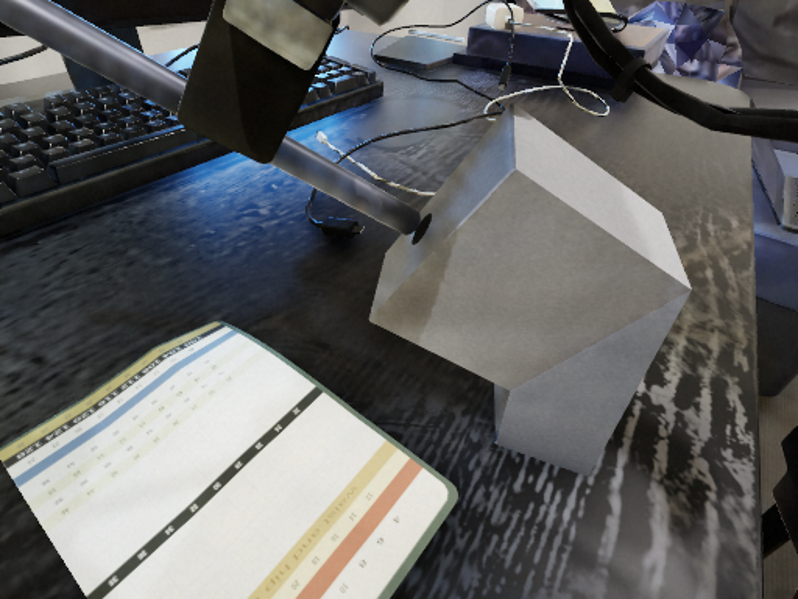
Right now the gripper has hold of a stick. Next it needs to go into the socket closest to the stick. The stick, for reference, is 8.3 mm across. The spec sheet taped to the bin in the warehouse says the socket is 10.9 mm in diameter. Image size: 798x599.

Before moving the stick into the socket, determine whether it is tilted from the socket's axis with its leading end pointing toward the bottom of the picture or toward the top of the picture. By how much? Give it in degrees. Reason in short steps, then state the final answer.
Leading end at (413, 223)
50 mm back along its center line: (254, 136)
If it were straight, that would be at (257, 131)
The difference has a component of 5.6 px toward the bottom of the picture
At about 3.95 px/mm, that's 5.6 / 3.95 = 1.4 mm
Its back end leans asin(1.4 / 50) = 2° that way, so its leading end points toward the top of the picture
Answer: 2° up
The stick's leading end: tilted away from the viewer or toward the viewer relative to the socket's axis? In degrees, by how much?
13° away
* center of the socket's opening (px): (421, 229)
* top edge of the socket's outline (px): (430, 213)
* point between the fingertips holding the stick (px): (230, 125)
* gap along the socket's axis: 3.1 mm
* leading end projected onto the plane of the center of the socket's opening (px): (422, 228)
